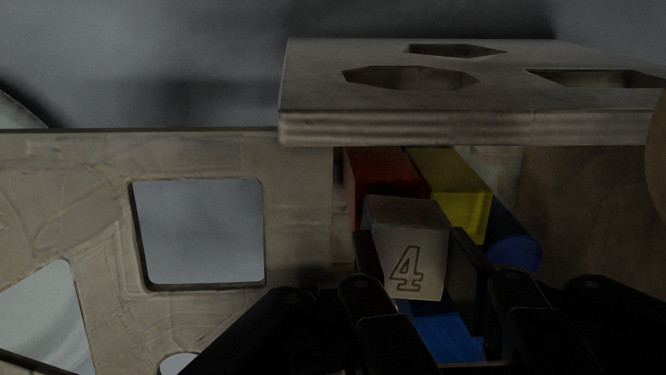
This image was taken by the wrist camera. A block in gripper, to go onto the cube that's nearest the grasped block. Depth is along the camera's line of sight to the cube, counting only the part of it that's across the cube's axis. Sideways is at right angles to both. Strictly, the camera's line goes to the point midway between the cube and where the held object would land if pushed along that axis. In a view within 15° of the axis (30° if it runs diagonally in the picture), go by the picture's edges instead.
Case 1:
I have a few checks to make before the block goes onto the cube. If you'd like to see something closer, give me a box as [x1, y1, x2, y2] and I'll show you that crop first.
[320, 110, 490, 280]
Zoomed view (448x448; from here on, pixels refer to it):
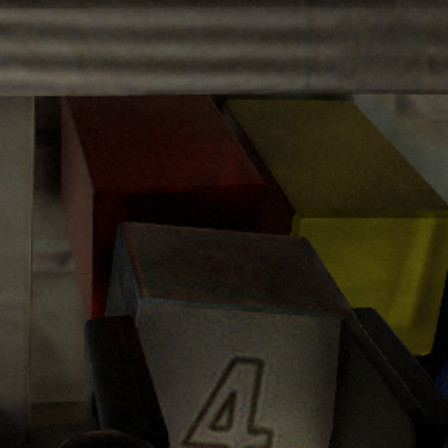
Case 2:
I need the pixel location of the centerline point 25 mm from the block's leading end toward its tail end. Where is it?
(229, 395)
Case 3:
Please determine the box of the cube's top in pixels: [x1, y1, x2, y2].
[90, 184, 269, 345]
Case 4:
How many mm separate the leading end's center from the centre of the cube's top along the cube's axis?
16.7 mm
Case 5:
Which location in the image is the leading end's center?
(198, 315)
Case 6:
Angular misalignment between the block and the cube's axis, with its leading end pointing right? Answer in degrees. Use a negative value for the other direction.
0
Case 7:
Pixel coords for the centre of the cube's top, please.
(178, 266)
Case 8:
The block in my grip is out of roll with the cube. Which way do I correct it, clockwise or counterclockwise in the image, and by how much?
Counterclockwise, by 7°.
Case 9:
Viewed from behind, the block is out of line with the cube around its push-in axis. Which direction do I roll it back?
Counterclockwise
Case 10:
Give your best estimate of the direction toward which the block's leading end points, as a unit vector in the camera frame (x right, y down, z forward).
[-0.04, -0.36, 0.93]
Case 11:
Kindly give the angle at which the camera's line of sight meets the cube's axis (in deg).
29°
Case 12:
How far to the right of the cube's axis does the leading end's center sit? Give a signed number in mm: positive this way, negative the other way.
0.3
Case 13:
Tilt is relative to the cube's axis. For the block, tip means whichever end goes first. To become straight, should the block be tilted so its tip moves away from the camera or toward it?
It should be tilted so its tip moves toward the camera.
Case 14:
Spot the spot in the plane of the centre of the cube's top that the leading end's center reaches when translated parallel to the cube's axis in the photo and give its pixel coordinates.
(179, 266)
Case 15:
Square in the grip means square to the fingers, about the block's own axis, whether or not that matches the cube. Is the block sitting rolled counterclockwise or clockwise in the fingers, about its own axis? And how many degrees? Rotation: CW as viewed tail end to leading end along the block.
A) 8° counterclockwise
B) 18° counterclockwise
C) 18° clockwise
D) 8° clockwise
D
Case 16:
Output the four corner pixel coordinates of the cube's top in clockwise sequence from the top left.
(92, 190), (269, 184), (258, 338), (90, 345)
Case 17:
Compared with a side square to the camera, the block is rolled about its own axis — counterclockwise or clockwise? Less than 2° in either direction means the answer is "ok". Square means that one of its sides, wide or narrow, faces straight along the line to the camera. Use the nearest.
clockwise
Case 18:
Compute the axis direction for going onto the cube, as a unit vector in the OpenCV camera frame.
[-0.07, -0.41, 0.91]
